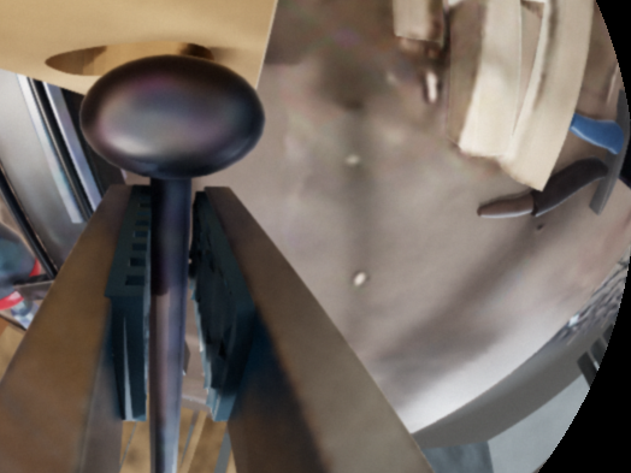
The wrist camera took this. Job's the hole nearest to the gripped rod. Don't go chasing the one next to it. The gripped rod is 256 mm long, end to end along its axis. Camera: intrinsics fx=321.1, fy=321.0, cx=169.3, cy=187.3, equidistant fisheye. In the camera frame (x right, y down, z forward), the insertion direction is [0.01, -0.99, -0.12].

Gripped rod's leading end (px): (172, 59)
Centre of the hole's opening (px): (128, 61)
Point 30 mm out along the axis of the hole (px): (126, 186)
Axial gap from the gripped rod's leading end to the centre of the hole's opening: 1 mm
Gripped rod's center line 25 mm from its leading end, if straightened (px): (171, 174)
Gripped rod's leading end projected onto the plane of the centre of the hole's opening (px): (172, 53)
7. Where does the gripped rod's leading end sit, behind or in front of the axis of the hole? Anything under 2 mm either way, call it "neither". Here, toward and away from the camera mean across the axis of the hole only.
In front
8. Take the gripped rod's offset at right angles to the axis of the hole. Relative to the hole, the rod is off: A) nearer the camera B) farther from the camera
A
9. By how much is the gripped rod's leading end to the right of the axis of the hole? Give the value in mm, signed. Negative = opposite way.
10
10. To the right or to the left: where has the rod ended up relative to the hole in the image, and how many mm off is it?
To the right, 10 mm
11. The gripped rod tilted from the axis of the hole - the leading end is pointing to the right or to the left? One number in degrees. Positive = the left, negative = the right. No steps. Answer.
-1
